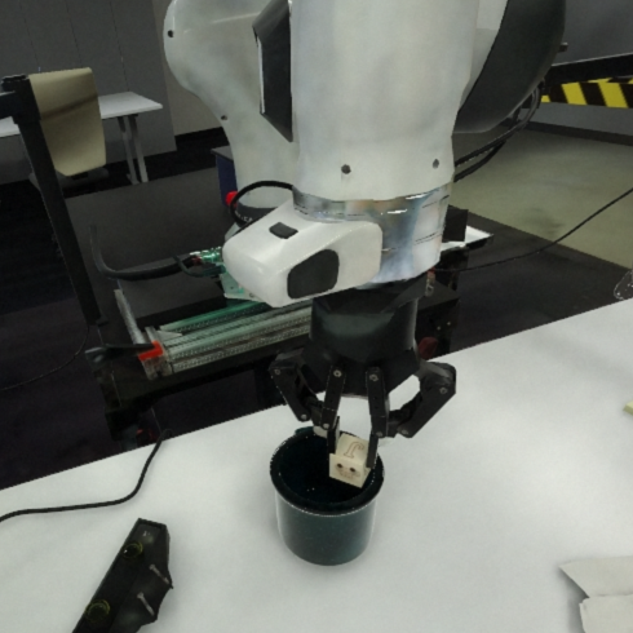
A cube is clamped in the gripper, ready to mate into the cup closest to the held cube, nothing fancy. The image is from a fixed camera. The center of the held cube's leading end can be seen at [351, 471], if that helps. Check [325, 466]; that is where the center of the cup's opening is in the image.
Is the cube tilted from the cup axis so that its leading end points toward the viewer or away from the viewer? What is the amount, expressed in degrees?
away, 1 degree

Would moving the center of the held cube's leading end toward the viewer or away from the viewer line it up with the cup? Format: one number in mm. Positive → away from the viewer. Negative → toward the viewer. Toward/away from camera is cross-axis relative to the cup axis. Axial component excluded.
+4.5

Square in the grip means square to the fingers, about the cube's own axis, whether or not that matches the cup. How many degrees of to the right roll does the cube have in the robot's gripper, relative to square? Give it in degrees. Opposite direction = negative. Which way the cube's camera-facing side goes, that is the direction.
-13

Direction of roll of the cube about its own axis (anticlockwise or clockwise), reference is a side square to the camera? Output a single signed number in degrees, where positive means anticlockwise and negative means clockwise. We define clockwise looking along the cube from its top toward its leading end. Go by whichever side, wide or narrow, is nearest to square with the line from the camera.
-19
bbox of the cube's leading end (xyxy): [329, 455, 373, 488]
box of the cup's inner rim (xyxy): [279, 434, 373, 502]
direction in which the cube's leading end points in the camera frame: [0.13, 0.77, 0.62]
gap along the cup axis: 0.6 mm
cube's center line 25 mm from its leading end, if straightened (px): [352, 451]
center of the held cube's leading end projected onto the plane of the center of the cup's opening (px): [351, 471]
